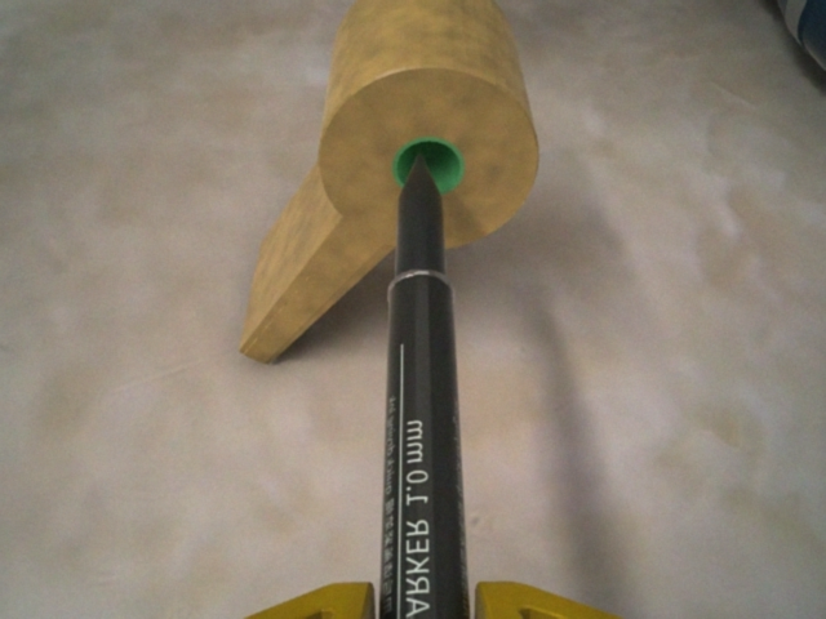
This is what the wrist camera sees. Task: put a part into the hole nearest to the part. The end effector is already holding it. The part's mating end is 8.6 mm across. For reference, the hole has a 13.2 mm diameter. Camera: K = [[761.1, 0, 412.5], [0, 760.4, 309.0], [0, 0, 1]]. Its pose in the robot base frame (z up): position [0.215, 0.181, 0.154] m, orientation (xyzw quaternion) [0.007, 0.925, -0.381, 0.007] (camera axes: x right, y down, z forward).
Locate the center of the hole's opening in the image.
(428, 168)
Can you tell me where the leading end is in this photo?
(419, 153)
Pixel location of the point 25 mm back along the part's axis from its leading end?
(420, 233)
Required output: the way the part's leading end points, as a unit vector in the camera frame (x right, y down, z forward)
[0.00, -0.71, 0.70]
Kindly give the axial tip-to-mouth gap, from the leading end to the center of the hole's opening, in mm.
2.8
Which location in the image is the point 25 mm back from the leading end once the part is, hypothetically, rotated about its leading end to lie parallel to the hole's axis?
(421, 233)
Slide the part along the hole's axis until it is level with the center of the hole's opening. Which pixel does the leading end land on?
(419, 145)
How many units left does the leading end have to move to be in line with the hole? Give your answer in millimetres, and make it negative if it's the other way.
-1.7
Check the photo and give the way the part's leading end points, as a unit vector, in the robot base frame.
[-0.01, -1.00, 0.01]
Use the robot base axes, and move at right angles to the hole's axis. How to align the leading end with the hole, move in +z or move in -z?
-z
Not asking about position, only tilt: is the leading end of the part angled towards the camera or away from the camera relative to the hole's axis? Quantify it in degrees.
0°
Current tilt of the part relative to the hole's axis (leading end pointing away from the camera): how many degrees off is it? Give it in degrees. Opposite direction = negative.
0
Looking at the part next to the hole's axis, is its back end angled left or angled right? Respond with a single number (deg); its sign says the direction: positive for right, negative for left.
-1
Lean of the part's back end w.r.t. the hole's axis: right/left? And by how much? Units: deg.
1° left
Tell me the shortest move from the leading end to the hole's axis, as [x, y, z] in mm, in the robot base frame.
[-1.8, 0.0, -5.5]
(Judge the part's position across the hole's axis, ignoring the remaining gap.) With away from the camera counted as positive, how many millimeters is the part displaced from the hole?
-5.6 mm
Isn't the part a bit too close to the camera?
Yes
